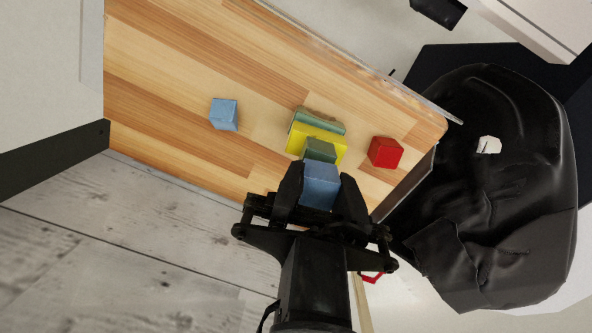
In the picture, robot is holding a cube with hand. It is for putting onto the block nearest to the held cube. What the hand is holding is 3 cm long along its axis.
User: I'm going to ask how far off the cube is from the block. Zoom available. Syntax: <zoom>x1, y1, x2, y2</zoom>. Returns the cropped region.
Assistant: <zoom>270, 120, 370, 220</zoom>
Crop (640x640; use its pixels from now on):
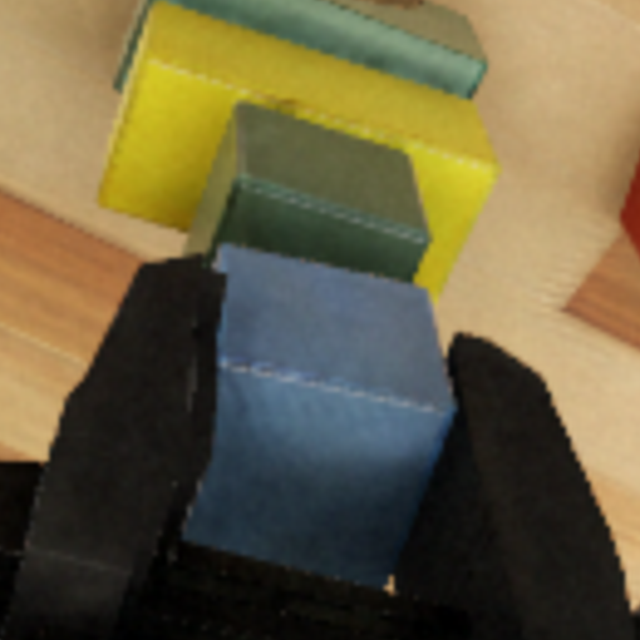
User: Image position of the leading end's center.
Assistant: (298,352)
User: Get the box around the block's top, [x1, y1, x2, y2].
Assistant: [171, 174, 436, 405]
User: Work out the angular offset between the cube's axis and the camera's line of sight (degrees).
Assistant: 31
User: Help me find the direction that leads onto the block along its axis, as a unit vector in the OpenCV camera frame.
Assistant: [0.05, -0.49, 0.87]
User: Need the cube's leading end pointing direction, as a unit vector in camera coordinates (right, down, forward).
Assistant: [0.06, -0.48, 0.88]
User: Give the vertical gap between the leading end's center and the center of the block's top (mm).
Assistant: 8.5
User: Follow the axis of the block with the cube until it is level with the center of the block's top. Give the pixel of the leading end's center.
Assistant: (296,320)
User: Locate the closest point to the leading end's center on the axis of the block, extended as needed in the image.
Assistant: (302,325)
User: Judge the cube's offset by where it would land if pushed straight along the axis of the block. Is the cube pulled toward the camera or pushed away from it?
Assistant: pushed
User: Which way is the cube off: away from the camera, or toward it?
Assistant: away
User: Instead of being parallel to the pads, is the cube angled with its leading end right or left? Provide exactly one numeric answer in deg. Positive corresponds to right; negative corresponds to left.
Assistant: 0
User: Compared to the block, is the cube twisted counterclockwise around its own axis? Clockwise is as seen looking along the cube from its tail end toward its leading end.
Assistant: yes
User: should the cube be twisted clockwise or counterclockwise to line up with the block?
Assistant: clockwise
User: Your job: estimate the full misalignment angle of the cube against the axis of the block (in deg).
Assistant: 1
